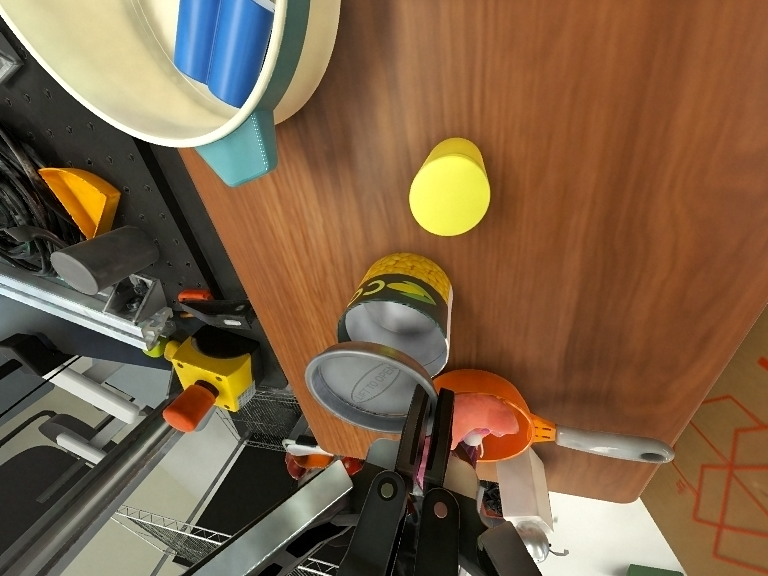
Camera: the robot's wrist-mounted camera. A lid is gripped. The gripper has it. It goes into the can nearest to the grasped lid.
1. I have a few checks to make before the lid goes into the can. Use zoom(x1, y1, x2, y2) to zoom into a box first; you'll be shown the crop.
zoom(280, 270, 520, 510)
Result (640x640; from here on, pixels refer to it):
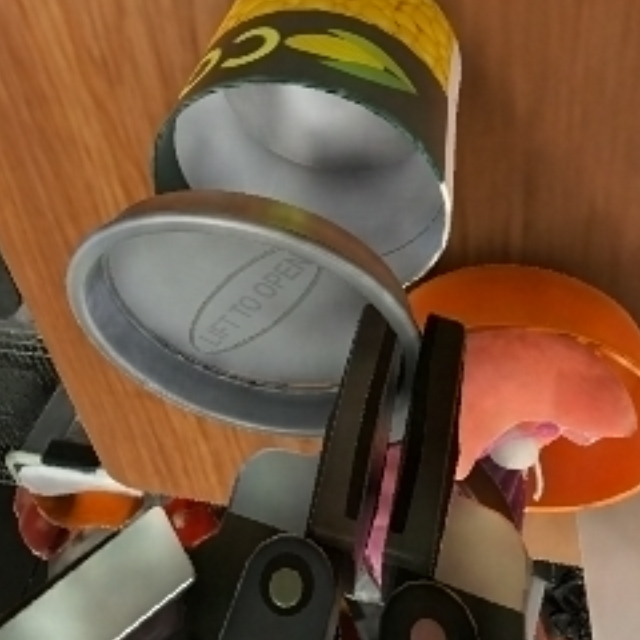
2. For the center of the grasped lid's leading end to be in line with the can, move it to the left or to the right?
right
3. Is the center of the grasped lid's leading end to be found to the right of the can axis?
no
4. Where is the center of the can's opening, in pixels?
(294,202)
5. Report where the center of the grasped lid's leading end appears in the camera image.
(252,295)
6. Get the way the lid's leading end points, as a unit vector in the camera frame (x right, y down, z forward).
[0.23, -0.62, 0.75]
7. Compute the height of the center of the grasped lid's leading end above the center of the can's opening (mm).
24.8
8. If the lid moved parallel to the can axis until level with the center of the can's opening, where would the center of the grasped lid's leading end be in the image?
(282,202)
